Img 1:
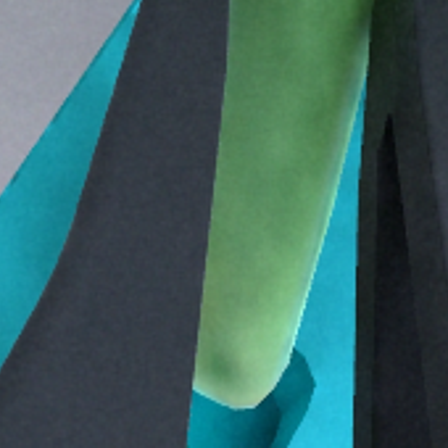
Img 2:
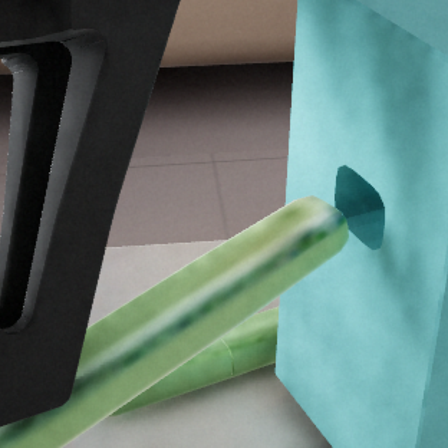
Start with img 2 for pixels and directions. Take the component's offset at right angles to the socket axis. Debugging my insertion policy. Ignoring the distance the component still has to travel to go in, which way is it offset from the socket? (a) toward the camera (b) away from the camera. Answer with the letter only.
a

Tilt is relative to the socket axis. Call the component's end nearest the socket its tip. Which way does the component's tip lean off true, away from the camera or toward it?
Away

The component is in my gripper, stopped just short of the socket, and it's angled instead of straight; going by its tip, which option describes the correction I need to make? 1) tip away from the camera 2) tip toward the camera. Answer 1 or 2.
2

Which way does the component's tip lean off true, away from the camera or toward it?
Away

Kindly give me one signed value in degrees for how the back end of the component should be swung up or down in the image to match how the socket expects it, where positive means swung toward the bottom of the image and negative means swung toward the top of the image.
-16°

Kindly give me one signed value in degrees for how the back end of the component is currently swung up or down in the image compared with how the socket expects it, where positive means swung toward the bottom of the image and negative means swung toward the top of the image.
+16°
